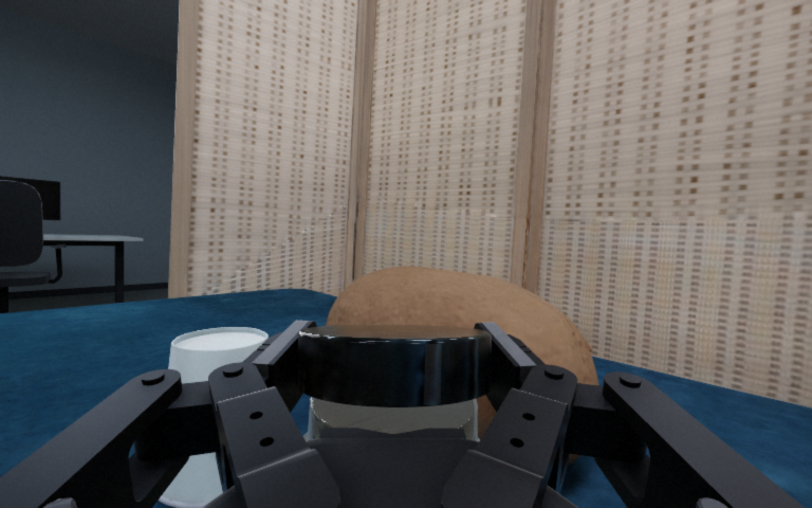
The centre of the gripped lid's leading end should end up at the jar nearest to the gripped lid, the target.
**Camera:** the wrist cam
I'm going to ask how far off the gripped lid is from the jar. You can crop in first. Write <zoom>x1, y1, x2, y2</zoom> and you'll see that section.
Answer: <zoom>240, 208, 540, 508</zoom>
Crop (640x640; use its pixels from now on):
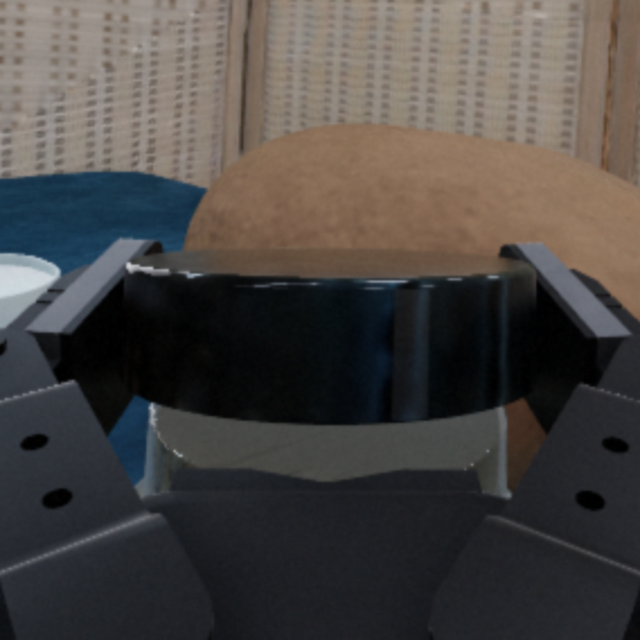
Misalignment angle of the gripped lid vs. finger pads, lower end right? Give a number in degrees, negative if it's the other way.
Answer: 0
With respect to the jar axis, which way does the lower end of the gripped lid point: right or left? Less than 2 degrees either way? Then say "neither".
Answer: neither
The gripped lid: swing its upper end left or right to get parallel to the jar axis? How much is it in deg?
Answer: Right, 1 degree
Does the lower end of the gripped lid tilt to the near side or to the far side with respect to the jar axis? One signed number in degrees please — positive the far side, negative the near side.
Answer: -10
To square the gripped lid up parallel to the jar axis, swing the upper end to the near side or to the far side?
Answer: Near side
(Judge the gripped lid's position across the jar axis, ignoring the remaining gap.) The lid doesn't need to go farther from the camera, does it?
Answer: Yes, it does.
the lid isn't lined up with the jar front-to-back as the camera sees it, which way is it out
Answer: forward, toward the camera
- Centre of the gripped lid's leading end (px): x=330, y=370
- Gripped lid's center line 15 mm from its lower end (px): x=331, y=274
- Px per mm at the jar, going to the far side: 2.6
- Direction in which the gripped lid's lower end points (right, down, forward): [-0.01, 0.99, -0.12]
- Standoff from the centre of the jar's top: 6.0 mm
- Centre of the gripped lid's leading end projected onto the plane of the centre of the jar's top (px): x=328, y=407
